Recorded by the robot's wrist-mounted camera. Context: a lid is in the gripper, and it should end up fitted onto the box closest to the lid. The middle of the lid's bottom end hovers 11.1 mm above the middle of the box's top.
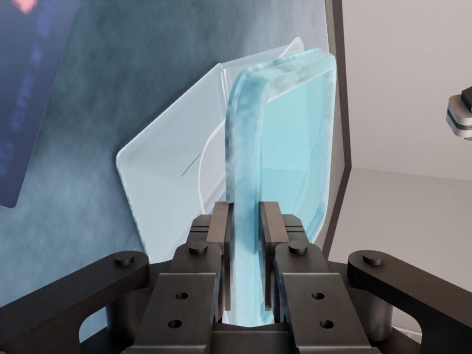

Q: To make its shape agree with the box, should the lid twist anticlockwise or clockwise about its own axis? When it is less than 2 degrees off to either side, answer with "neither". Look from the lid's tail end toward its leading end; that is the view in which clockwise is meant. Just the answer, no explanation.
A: Anticlockwise
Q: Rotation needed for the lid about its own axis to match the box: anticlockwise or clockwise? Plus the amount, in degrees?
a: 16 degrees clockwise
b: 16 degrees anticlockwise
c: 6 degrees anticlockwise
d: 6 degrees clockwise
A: b
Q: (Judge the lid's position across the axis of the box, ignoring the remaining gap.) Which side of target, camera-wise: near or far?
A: Near.
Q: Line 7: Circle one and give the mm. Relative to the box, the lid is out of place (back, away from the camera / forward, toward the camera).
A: Forward, toward the camera, 9.4 mm
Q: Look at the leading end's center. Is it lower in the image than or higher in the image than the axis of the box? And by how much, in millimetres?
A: 1.9 mm higher
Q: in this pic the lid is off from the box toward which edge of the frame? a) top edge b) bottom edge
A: a
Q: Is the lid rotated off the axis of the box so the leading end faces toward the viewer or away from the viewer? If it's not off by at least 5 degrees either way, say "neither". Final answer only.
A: neither
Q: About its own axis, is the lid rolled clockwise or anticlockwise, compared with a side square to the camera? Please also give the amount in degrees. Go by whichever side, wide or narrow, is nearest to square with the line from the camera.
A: 20 degrees anticlockwise
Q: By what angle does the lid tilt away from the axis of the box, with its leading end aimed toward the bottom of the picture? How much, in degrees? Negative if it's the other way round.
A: 0
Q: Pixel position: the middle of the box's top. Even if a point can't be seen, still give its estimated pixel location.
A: [270, 174]
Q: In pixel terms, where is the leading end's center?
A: [286, 173]
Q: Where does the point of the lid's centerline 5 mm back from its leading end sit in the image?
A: [296, 174]
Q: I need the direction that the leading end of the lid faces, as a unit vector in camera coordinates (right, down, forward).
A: [-0.92, -0.12, 0.37]
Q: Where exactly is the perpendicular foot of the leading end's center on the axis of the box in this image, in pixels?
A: [291, 177]
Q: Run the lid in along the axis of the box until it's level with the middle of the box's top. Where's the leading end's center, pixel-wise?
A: [265, 170]
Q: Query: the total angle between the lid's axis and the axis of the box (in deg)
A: 1
